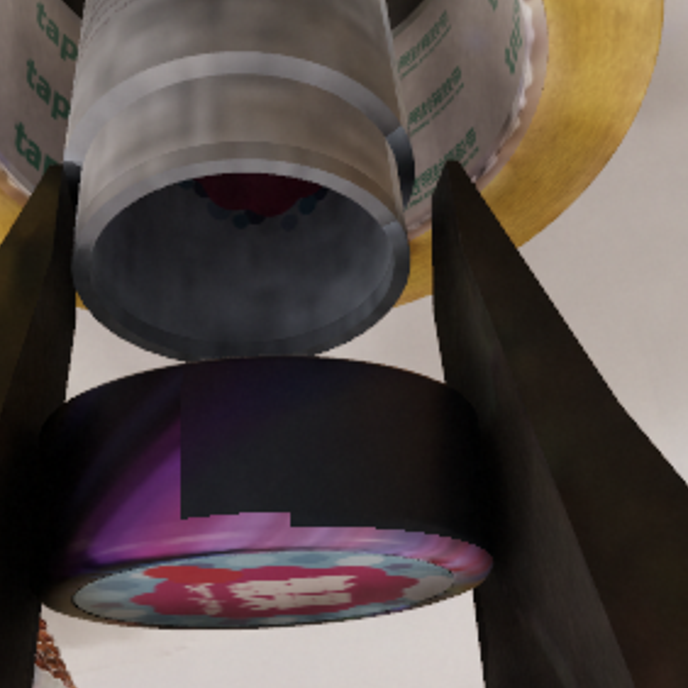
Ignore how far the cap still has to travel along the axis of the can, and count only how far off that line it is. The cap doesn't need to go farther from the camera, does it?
No, it doesn't.
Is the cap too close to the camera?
No.
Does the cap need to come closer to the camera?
Yes.
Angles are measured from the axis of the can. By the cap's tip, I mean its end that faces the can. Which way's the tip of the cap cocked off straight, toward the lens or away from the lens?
Toward
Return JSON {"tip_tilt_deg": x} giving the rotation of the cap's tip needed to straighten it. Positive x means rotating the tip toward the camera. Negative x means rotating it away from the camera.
{"tip_tilt_deg": -10}
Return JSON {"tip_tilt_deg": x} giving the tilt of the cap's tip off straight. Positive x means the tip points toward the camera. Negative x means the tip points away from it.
{"tip_tilt_deg": 10}
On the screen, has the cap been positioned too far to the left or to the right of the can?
It has been positioned too far to the right.
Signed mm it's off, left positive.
-1.6 mm
